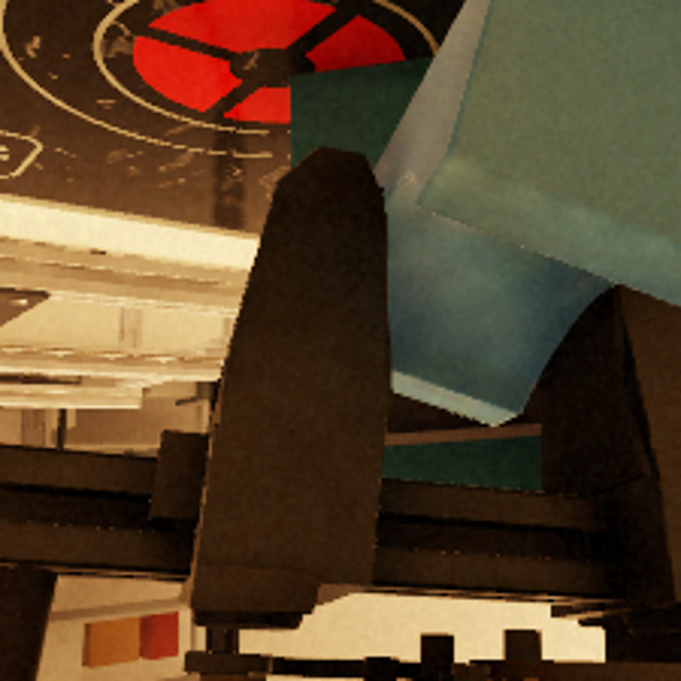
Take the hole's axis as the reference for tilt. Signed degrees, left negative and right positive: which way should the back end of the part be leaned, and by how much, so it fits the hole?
-25.4°

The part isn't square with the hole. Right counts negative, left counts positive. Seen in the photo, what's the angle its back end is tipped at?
-25.4°

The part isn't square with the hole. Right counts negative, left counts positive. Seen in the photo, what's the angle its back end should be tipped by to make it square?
25.4°

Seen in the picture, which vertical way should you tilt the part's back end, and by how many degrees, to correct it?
Down, 7.5°

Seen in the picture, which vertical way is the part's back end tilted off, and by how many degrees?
Up, 7.5°

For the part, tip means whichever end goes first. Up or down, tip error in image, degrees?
Down 7.5°

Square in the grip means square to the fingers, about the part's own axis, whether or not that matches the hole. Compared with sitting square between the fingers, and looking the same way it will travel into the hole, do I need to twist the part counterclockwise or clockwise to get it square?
counterclockwise

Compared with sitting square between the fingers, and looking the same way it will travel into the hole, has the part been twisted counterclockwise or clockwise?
clockwise

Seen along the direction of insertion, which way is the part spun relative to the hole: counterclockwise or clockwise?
It's spun clockwise.

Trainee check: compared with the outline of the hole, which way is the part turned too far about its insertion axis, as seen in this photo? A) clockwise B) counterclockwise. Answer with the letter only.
A

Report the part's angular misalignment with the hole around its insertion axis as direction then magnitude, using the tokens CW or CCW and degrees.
CW 19.0
